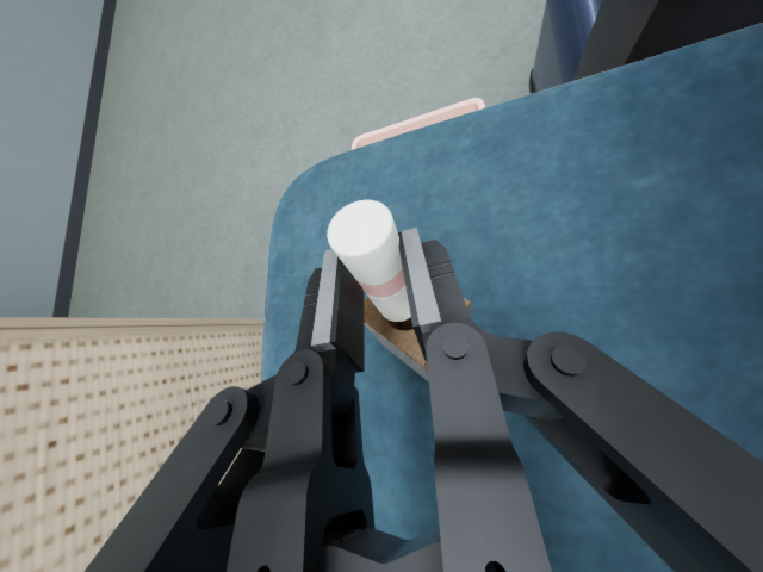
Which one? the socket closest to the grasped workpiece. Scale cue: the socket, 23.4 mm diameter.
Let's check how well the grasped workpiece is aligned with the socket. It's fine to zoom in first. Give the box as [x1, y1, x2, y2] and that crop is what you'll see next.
[300, 180, 510, 390]
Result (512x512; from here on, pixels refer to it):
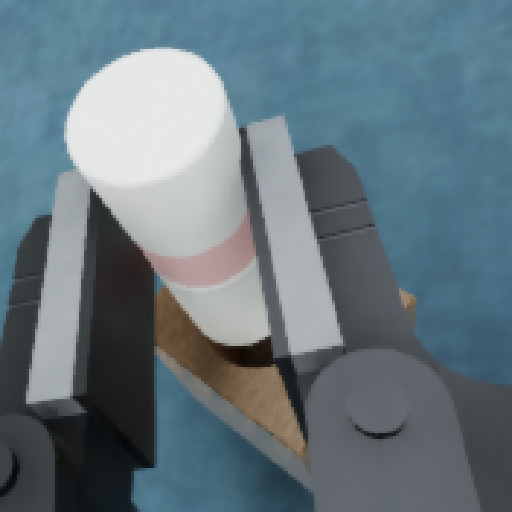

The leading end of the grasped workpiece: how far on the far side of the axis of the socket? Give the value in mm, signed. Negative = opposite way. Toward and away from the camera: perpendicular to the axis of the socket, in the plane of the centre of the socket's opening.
3

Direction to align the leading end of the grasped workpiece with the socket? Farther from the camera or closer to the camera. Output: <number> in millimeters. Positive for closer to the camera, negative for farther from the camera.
3

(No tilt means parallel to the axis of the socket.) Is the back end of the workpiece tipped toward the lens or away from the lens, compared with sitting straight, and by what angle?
Toward the lens, 5°

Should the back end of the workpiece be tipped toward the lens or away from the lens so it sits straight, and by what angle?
Away from the lens, 5°

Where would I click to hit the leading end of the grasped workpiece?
(239, 299)

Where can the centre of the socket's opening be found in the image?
(257, 312)

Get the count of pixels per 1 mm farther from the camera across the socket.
4.4

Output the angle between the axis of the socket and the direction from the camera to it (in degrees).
27

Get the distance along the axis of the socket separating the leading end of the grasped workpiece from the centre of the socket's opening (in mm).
3

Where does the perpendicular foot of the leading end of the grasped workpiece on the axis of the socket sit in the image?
(254, 305)

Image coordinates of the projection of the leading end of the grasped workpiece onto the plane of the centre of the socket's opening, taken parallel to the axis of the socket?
(243, 306)
